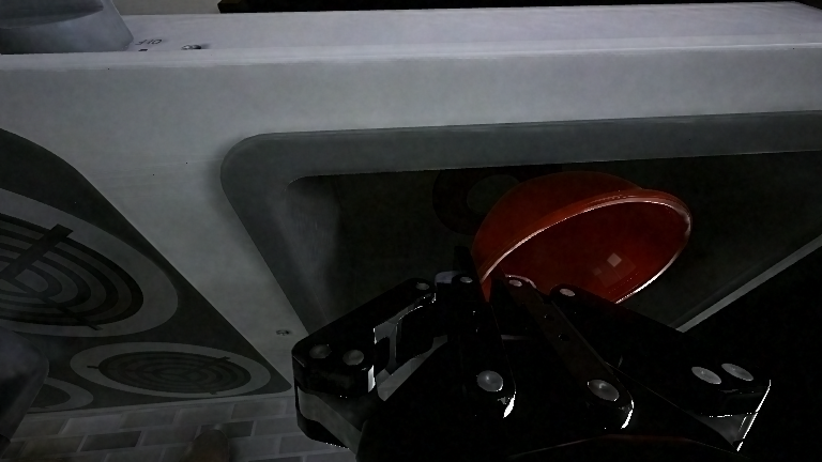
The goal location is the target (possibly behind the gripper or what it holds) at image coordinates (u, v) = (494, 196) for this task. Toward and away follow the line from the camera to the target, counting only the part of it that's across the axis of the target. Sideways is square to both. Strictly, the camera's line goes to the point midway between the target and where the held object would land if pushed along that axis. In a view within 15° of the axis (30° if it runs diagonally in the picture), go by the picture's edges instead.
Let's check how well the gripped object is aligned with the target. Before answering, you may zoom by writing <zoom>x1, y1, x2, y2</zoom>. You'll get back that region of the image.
<zoom>410, 60, 680, 330</zoom>
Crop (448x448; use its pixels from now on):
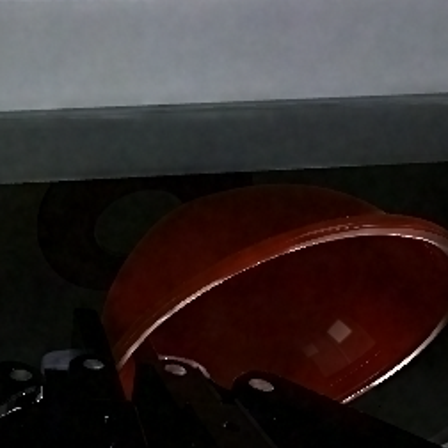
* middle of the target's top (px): (139,226)
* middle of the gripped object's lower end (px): (198,248)
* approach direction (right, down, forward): [-0.08, -0.75, 0.66]
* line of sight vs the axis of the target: 46°
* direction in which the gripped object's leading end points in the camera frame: [-0.17, -0.71, 0.69]
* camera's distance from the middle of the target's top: 22.0 cm
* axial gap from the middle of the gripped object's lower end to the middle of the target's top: 20.2 mm
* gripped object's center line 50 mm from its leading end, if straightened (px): (251,361)
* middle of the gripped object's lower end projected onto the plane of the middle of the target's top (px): (182,212)
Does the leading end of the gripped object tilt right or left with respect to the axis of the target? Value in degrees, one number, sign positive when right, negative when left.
-6
